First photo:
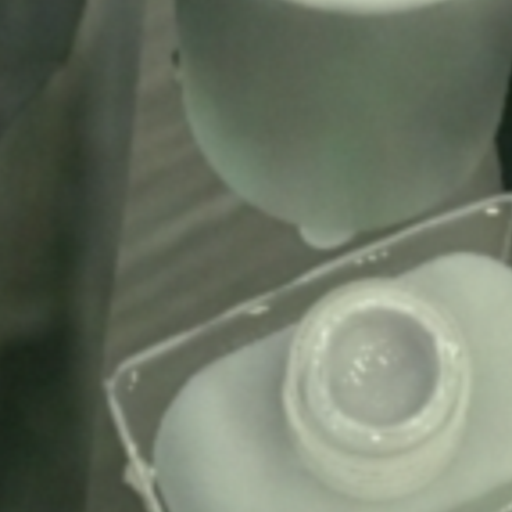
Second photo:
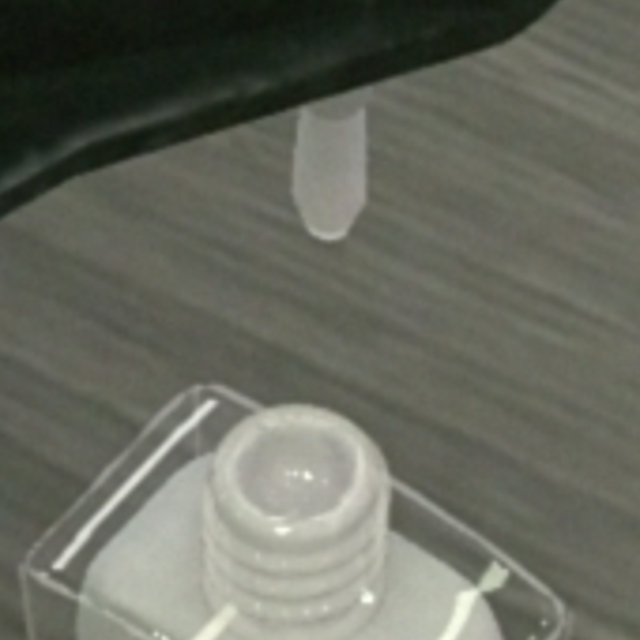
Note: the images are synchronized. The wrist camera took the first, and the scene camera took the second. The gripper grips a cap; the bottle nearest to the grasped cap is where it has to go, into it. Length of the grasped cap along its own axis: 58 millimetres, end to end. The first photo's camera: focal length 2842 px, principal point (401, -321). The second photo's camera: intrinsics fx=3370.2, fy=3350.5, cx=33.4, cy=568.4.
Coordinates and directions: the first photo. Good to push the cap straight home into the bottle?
Not yet. Move the cap 3.1 mm right and 3.5 mm down in the image. Then slide it straight in.
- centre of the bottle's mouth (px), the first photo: (380, 364)
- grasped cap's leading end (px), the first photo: (332, 228)
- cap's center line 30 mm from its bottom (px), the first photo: (345, 53)
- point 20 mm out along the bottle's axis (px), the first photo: (387, 282)
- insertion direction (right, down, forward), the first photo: [-0.03, 0.44, 0.90]
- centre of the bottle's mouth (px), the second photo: (295, 467)
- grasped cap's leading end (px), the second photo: (327, 226)
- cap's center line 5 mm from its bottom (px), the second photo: (329, 171)
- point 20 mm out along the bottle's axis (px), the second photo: (299, 266)
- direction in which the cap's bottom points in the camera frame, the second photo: [0.04, 0.55, 0.84]
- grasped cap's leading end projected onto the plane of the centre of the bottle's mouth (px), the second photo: (321, 410)
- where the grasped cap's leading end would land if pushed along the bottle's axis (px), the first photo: (330, 308)
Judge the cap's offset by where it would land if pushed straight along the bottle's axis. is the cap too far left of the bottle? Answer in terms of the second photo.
no
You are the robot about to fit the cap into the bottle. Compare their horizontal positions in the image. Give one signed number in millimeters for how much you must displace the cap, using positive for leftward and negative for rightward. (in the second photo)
+1.5 mm
